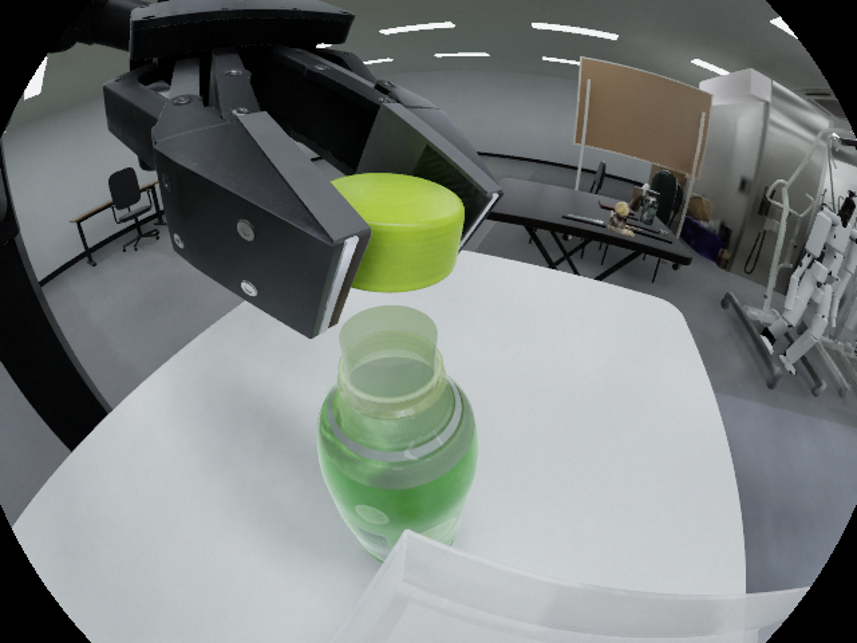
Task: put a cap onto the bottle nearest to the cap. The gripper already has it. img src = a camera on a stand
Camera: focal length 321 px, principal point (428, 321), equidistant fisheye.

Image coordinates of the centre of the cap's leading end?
(384, 248)

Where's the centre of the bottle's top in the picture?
(388, 332)

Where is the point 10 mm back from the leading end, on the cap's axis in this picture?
(388, 204)

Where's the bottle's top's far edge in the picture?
(386, 304)

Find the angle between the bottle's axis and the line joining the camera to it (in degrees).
52°

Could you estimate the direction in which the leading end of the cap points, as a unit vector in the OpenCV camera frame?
[-0.13, 0.73, 0.67]

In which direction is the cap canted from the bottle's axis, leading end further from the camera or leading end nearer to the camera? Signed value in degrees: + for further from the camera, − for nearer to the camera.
7

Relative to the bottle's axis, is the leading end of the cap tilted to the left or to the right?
left

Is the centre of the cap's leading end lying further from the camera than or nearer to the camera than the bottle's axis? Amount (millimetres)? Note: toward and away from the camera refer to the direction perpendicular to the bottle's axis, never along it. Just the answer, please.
nearer, 3.9 mm

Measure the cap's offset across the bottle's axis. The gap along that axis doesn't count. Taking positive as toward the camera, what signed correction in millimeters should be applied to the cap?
-3.9 mm
